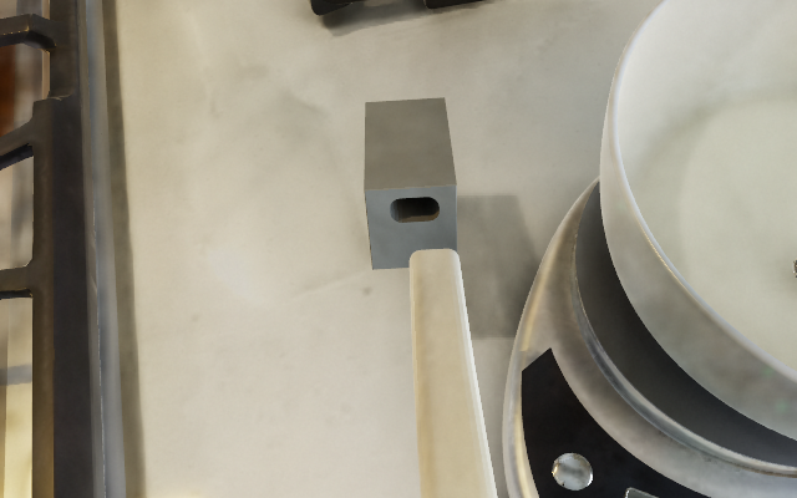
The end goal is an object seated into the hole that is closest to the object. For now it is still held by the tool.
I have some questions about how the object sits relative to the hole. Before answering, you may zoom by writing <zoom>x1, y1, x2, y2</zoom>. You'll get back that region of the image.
<zoom>300, 180, 590, 470</zoom>
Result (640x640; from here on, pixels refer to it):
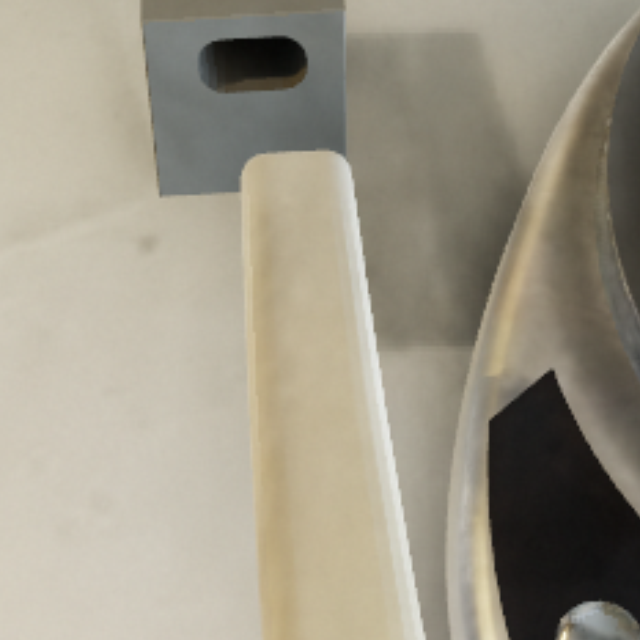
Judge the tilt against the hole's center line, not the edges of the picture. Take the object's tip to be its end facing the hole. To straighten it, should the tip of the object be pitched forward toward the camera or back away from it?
The tip should be pitched forward toward the camera.
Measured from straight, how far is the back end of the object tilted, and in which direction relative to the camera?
10°, toward the camera
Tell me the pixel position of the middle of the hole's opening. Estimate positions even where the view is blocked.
[252, 64]
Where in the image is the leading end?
[294, 168]
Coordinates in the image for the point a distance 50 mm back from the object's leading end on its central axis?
[317, 395]
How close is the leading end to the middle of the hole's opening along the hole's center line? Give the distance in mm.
23.9 mm
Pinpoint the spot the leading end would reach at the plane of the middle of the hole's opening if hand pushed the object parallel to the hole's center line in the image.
[285, 62]
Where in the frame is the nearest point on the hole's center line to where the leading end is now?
[259, 170]
